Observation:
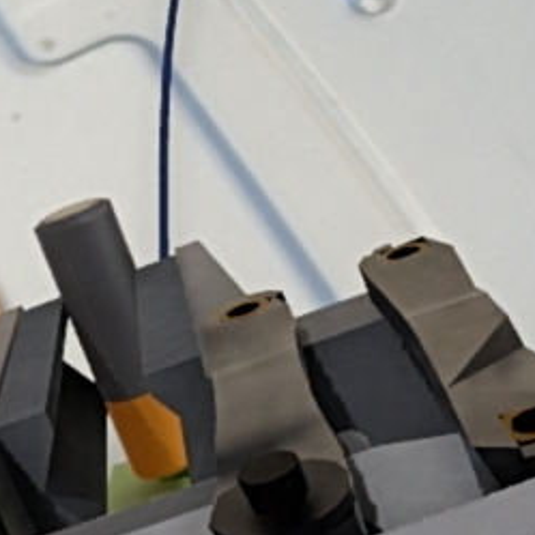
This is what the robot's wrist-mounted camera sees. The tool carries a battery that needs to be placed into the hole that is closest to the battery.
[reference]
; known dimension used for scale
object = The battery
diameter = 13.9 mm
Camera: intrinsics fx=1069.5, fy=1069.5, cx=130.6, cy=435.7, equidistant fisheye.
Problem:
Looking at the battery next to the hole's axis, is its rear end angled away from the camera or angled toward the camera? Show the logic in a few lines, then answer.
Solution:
If it were straight, the battery would be seen about 77° from end-on
It's seen about 67° from end-on
Its rear end leans 77 - 67 = 10° toward the camera, so its leading end points away from the camera
=> Toward
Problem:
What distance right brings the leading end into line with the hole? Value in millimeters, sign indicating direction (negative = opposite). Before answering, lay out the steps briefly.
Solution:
Leading end at [172, 468], hole at [196, 462]
Gap along the axis ≈ 1.1 mm
Pushed straight in, it lands at [174, 473]
Its miss has a component of 24.8 px left
Scale that way ≈ 5.47 px/mm
Offset = 24.8 / 5.47 = 4.5 mm
=> +4.5
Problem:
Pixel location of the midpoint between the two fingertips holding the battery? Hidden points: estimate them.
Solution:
[120, 340]
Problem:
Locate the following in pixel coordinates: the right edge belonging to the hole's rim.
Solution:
[239, 447]
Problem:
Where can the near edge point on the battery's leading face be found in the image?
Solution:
[176, 481]
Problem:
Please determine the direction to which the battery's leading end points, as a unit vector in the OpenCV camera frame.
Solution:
[0.35, 0.87, 0.36]
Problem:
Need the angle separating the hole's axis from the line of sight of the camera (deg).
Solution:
76 degrees
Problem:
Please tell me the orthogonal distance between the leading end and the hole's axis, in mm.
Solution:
5.0 mm
